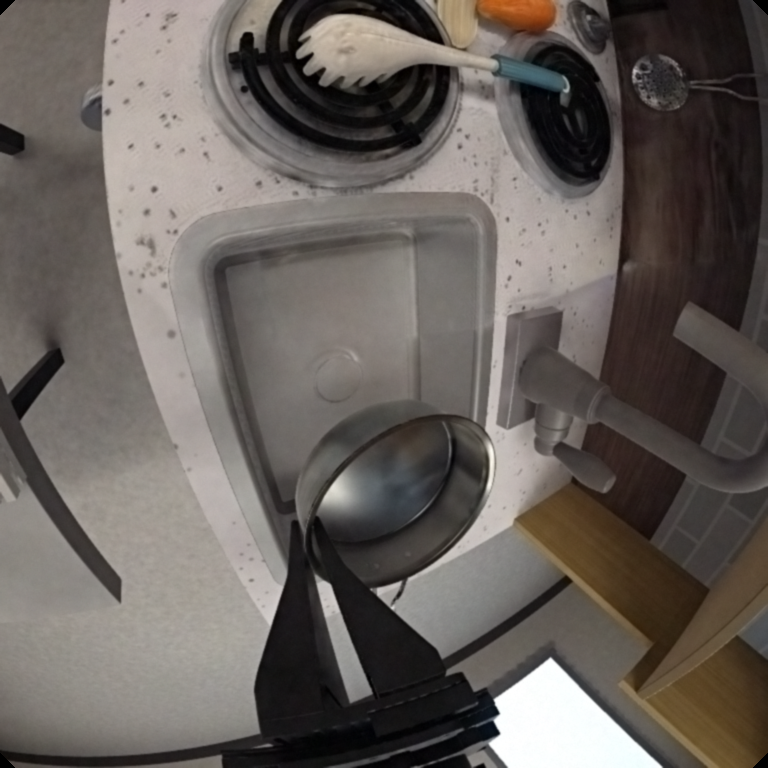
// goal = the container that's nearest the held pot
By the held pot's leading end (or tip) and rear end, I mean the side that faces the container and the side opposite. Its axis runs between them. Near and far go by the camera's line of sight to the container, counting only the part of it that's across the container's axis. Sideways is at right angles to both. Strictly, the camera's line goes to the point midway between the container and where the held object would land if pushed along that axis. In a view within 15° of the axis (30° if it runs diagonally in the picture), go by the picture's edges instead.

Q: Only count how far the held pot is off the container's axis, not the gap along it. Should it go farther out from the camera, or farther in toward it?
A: Farther out from the camera, 14.4 mm.

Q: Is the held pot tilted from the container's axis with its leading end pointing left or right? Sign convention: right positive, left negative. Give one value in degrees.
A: -1

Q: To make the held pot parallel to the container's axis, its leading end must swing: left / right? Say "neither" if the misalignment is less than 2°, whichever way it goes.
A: neither

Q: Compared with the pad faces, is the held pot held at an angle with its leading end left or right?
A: Left
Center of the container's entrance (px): (376, 425)
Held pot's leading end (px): (380, 478)
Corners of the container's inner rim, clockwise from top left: (192, 244), (484, 212), (466, 508), (294, 582)
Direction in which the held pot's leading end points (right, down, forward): [-0.47, -0.37, 0.80]
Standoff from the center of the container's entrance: 49.0 mm
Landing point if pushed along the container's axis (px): (342, 429)
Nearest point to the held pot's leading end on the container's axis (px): (418, 470)
